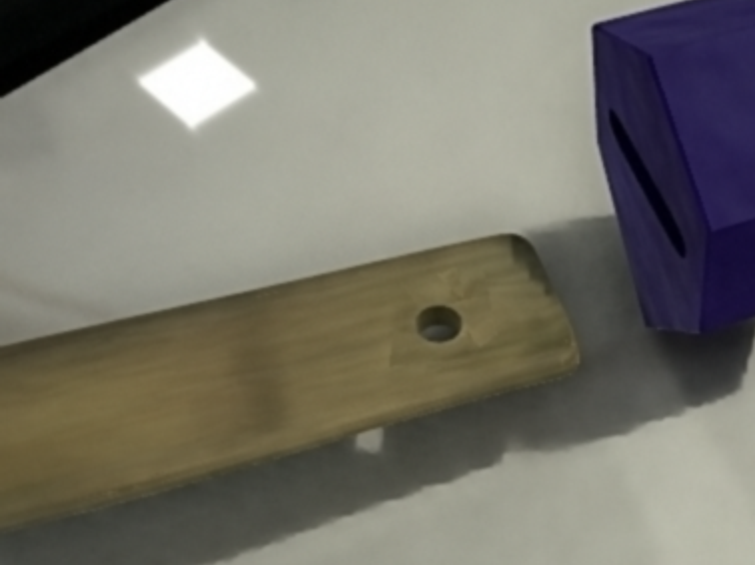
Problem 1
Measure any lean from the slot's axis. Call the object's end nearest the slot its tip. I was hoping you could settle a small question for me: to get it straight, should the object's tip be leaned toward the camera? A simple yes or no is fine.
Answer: Yes

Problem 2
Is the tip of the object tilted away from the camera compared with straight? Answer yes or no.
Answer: yes

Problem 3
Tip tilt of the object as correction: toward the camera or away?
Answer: As correction, the tip should be tilted 5.5° toward the camera.

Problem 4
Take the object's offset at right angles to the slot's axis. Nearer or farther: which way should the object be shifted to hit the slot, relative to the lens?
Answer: Nearer

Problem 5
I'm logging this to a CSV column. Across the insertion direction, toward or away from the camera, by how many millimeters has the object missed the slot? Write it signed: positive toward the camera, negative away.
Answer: -9.0

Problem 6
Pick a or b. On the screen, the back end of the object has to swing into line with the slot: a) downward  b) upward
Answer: a

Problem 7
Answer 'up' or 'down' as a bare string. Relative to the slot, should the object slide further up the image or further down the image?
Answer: up
